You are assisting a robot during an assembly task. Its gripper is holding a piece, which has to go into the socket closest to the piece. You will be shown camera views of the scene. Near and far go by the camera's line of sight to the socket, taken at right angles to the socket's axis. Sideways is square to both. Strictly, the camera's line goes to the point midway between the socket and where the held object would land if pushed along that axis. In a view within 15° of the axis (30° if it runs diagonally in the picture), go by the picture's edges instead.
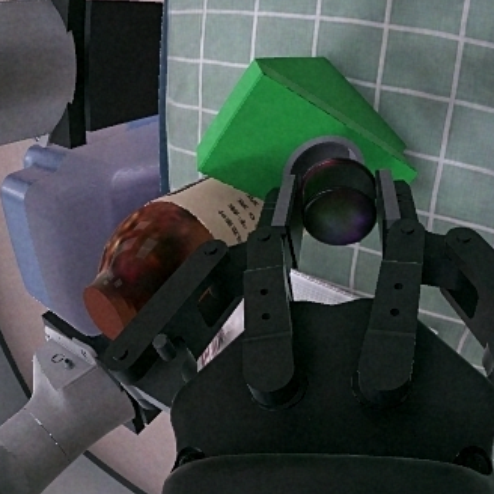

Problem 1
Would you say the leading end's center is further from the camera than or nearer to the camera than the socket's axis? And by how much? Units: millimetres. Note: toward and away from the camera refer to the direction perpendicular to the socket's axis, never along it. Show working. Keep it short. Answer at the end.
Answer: Leading end at (338,189), socket at (324,174)
Gap along the axis ≈ 24.1 mm
Pushed straight in, it lands at (322,163)
Its miss has a component of 10.2 px nearer to the camera
Scale that way ≈ 1.67 px/mm
Offset = 10.2 / 1.67 = 6.1 mm
Final answer: 6.1 mm nearer
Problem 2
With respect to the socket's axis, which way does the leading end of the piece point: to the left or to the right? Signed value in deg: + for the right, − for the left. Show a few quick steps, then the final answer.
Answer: Leading end at (338,189)
20 mm back along its center line: (339,218)
If it were straight, that would be at (354,216)
The difference has a component of 14.5 px to the left
At about 2.5 px/mm, that's 14.5 / 2.5 = 5.8 mm
Its rear end leans asin(5.8 / 20) = 17° that way, so its leading end points to the right
Final answer: 17
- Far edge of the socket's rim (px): (338,198)
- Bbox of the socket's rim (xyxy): [289, 142, 357, 203]
